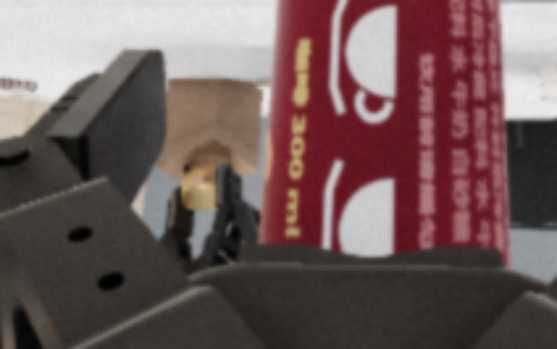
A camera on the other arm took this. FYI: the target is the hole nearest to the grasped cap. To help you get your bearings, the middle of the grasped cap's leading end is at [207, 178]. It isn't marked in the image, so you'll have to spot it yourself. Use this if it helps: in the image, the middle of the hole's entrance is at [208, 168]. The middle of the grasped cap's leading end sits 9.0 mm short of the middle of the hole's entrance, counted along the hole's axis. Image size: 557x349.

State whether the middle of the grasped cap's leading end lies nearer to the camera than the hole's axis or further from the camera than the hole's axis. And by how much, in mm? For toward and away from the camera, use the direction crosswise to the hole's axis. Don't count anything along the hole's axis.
Hard to tell from this view: somewhere between 3.0 mm nearer and 13.0 mm further. I'd look again from closer, or from another side.
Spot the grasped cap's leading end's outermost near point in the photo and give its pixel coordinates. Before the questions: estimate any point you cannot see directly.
[208, 164]
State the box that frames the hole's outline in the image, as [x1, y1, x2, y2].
[183, 154, 232, 183]
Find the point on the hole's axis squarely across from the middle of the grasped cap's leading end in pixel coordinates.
[207, 178]
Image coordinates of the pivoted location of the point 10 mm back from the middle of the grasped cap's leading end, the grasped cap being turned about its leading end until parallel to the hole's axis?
[206, 189]
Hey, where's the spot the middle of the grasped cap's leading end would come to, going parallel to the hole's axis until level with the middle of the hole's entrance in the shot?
[207, 169]
